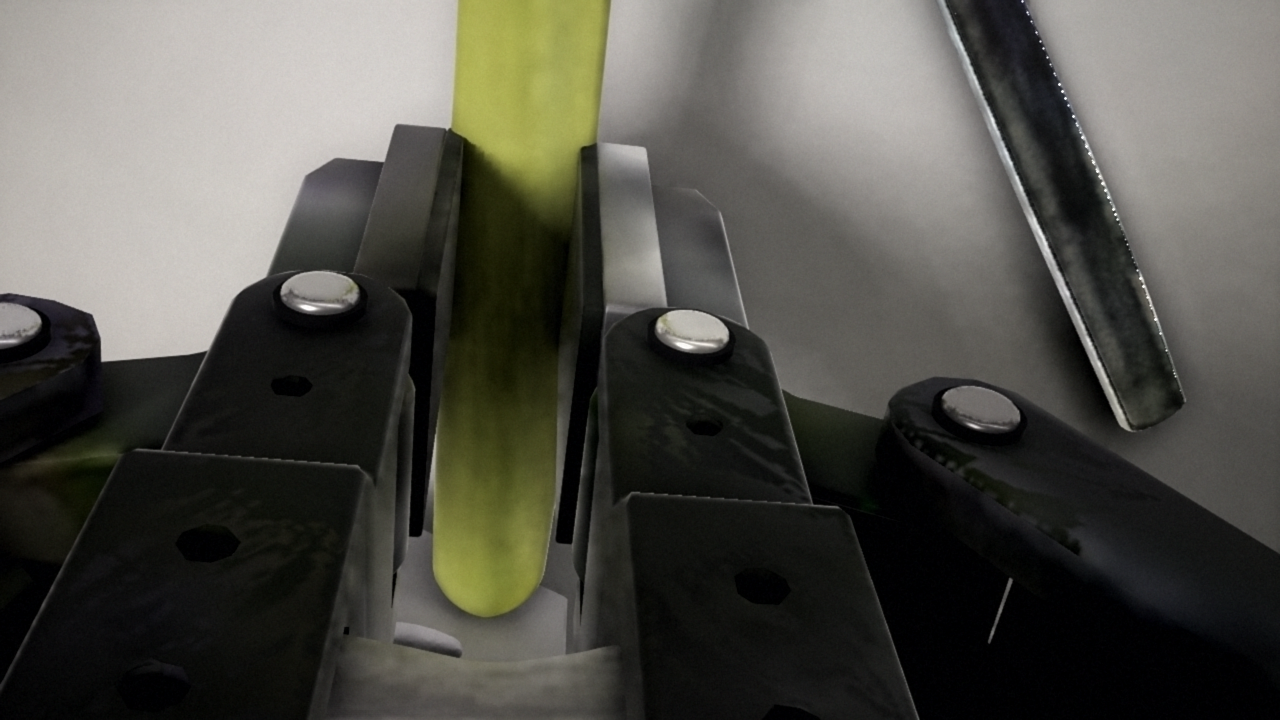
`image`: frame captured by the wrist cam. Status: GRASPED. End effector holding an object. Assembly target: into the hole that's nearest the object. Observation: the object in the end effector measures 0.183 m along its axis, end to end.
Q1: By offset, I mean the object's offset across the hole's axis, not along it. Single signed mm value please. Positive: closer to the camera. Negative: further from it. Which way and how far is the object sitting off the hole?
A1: -7.9
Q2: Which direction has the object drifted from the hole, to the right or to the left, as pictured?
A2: It has drifted to the right.
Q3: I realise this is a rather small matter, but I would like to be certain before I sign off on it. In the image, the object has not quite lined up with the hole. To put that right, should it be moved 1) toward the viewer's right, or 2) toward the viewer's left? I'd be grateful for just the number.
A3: 2
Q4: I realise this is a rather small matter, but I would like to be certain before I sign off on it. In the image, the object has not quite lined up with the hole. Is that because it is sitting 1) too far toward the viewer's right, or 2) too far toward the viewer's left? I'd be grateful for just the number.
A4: 1
